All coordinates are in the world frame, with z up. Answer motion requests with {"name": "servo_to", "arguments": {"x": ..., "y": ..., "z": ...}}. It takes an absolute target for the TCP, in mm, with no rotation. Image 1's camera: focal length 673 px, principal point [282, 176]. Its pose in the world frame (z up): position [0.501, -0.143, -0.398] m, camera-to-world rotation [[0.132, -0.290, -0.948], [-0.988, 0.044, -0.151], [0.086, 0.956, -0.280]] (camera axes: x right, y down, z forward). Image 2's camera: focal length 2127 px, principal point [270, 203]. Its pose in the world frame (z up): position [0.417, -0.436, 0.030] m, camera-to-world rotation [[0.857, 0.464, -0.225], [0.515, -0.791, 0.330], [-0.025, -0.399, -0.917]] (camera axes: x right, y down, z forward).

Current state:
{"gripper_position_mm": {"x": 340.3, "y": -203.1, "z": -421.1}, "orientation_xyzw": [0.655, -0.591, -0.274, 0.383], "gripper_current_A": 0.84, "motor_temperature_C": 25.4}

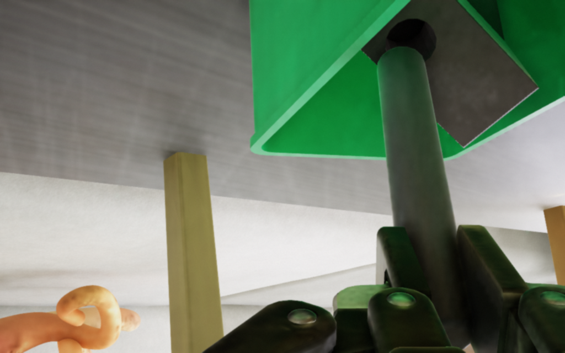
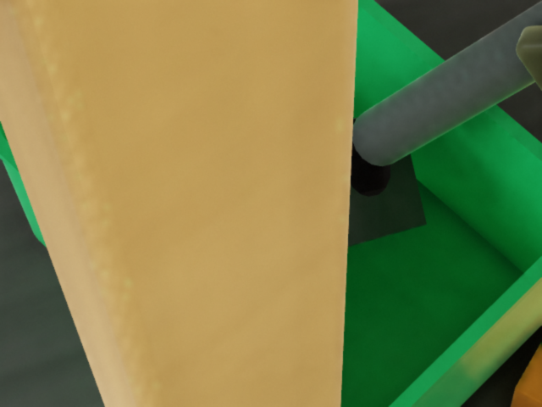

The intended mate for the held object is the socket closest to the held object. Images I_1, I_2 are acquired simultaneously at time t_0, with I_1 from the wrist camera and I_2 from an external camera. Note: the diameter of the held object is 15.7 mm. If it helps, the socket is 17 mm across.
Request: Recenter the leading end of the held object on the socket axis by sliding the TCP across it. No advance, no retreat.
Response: {"name": "servo_to", "arguments": {"x": 344.7, "y": -206.7, "z": -424.1}}
